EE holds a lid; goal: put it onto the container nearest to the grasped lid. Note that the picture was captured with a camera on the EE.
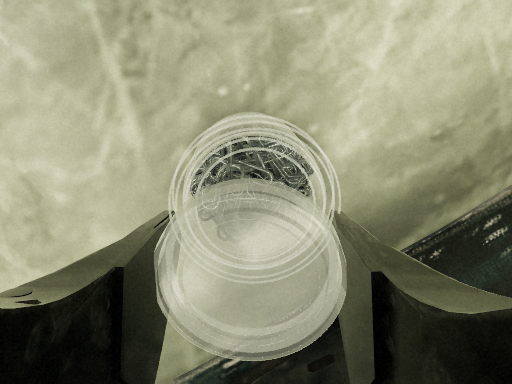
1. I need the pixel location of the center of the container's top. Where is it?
(255, 208)
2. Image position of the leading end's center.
(250, 263)
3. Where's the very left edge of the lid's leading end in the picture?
(162, 270)
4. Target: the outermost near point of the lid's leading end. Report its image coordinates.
(238, 177)
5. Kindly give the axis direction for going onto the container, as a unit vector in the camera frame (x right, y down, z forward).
[-0.06, -0.31, 0.95]
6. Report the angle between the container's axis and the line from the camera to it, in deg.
20.8°
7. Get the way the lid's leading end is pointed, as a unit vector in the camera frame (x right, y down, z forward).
[0.04, -0.34, 0.94]
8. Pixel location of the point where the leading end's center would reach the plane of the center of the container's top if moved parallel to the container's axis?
(249, 248)
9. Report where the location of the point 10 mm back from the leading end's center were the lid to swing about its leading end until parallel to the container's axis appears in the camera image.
(252, 279)
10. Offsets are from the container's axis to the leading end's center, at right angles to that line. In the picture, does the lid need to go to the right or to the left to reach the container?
It needs to go to the right.
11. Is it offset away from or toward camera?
Away
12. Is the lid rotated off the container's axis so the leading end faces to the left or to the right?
Right
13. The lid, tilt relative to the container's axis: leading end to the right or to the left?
Right
